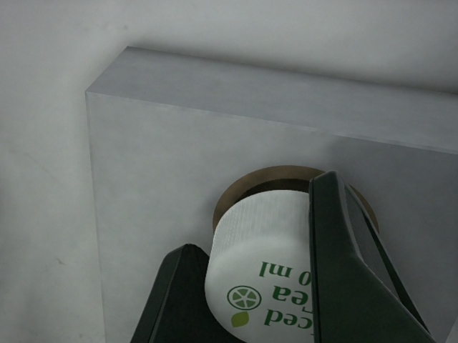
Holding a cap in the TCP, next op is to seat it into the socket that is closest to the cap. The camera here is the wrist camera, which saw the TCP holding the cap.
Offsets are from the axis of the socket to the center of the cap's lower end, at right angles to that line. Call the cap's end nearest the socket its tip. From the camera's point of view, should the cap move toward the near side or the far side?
Toward the far side.

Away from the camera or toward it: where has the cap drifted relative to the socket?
Toward it

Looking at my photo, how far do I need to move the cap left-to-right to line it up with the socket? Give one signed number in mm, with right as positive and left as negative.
+1.3 mm

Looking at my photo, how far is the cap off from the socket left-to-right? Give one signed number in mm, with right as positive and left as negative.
-1.3 mm

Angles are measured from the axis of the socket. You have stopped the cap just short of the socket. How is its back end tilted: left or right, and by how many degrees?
Right, 3°

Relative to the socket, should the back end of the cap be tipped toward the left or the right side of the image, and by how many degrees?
Toward the left side, 3 degrees
